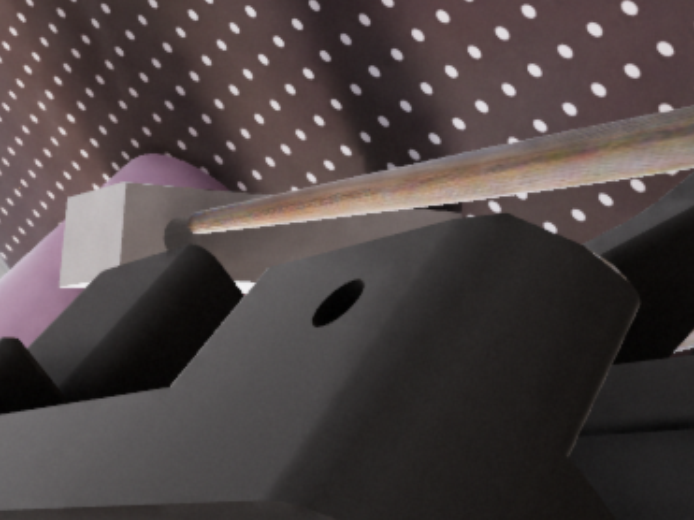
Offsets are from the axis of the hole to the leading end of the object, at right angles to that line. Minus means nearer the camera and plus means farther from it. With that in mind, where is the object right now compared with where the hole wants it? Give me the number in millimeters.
+1.9 mm
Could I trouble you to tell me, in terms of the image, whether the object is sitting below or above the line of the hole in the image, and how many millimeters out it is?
Above, 2.4 mm
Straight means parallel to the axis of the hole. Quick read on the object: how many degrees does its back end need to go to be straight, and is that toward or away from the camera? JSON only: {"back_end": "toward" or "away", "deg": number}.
{"back_end": "away", "deg": 4}
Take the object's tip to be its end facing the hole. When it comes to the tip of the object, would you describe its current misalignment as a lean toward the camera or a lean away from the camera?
Away
